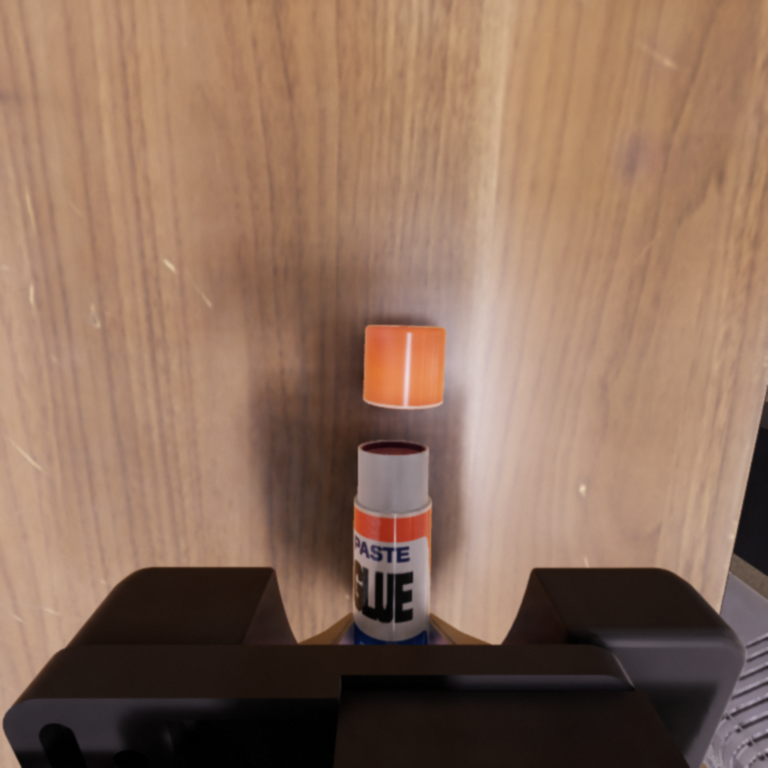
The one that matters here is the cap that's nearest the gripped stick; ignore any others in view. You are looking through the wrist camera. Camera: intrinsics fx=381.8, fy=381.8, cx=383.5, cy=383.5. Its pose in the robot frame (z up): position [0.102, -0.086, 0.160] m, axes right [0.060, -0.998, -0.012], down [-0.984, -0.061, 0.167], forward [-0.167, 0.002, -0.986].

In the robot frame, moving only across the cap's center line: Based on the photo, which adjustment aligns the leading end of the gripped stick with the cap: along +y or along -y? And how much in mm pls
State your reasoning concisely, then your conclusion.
Move right ≈ 2.7 mm, along [0.03, -1.00, 0.03]
Move farther from the camera ≈ 3.9 mm, along [0.00, -0.03, -1.00]
y: 2.7 × -1.0 + 3.9 × -0.03 = -2.8 mm
Answer: 2.8 mm -y
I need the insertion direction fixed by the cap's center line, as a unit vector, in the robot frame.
[1.00, 0.03, 0.00]
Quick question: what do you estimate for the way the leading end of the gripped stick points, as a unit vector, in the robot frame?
[0.99, 0.05, -0.11]
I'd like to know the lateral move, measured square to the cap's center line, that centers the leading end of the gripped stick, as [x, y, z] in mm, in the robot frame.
[0.1, -2.8, -3.8]
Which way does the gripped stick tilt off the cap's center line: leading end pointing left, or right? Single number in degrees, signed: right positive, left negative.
-1
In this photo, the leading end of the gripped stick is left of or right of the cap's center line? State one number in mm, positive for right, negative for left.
-2.7
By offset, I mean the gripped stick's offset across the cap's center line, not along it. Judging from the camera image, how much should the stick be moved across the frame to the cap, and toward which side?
2.7 mm toward the right
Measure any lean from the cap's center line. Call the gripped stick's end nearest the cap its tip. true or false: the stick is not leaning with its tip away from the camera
false
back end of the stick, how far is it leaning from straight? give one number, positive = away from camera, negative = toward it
-6°
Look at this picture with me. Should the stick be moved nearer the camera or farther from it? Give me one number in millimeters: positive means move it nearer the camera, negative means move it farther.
-3.9 mm
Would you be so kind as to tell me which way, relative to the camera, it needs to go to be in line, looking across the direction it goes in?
Away from the camera
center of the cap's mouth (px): (402, 400)
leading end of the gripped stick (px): (393, 446)
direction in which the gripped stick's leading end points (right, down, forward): [0.01, -1.00, -0.06]
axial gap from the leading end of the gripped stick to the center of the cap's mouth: 15.6 mm
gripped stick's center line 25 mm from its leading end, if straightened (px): (390, 514)
